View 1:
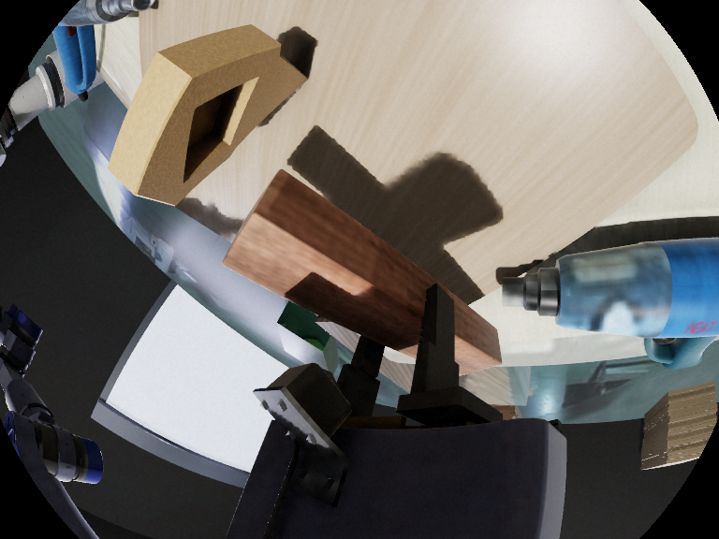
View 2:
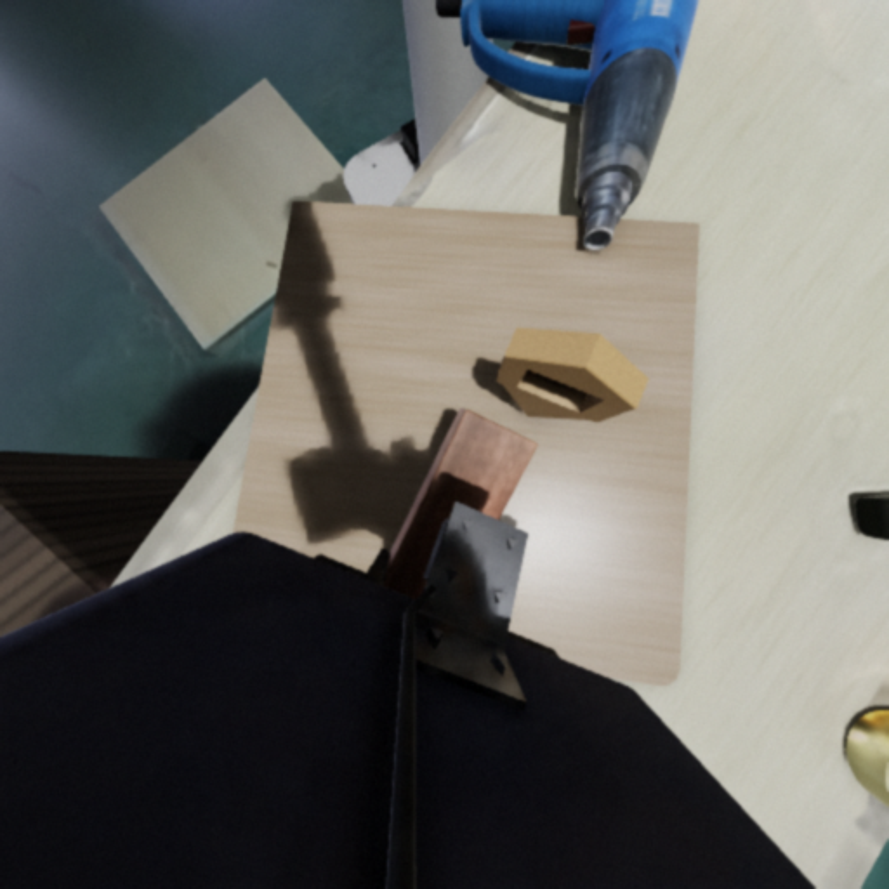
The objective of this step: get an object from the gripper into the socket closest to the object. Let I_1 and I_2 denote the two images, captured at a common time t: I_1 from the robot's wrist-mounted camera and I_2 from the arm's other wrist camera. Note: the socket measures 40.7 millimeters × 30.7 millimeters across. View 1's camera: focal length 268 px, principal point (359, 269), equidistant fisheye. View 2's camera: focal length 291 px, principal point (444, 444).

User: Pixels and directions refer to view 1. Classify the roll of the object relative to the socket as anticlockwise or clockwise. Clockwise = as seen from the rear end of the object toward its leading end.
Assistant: clockwise
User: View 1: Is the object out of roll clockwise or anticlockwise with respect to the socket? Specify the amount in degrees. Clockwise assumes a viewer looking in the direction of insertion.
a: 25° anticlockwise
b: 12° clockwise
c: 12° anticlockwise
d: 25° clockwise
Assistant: b
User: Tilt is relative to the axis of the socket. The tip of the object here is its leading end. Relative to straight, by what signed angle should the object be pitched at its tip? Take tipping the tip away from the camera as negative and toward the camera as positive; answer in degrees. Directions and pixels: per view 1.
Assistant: -8°
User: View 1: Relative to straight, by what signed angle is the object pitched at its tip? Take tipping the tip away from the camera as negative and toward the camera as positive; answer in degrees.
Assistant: +8°
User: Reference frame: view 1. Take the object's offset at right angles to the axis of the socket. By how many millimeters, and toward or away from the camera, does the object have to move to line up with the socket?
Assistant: 16 mm toward the camera.
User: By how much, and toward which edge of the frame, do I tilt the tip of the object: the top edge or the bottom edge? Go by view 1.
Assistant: 7° toward the top edge
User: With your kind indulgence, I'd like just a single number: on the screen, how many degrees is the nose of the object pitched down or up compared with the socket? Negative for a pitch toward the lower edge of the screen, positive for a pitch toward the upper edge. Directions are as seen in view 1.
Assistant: -7°
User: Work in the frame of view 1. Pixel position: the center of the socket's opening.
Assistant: (216, 130)
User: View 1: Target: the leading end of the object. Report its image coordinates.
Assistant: (248, 216)
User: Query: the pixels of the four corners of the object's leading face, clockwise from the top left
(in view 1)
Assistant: (280, 166), (253, 212), (220, 264), (244, 219)
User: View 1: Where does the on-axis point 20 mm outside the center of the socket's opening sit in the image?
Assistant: (253, 161)
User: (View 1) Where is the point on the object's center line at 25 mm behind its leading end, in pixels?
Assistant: (295, 246)
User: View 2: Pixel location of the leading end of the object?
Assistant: (496, 424)
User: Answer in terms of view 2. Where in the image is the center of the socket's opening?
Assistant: (556, 393)
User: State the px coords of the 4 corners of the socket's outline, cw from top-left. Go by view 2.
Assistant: (527, 369), (605, 400), (580, 413), (516, 387)
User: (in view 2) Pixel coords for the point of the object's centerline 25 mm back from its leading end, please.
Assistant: (475, 465)
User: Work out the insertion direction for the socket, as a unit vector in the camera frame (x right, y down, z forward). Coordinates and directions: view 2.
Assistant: [0.41, -0.91, 0.06]
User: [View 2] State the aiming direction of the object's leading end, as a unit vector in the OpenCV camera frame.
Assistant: [0.43, -0.89, -0.12]
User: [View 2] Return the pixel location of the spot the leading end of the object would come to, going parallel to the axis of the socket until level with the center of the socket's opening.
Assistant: (518, 373)
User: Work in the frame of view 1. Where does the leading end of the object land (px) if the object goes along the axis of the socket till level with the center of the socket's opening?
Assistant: (197, 174)
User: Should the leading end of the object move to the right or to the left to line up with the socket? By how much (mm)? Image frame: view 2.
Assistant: 23 mm right
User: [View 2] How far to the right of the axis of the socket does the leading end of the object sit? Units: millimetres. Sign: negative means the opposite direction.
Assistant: -23
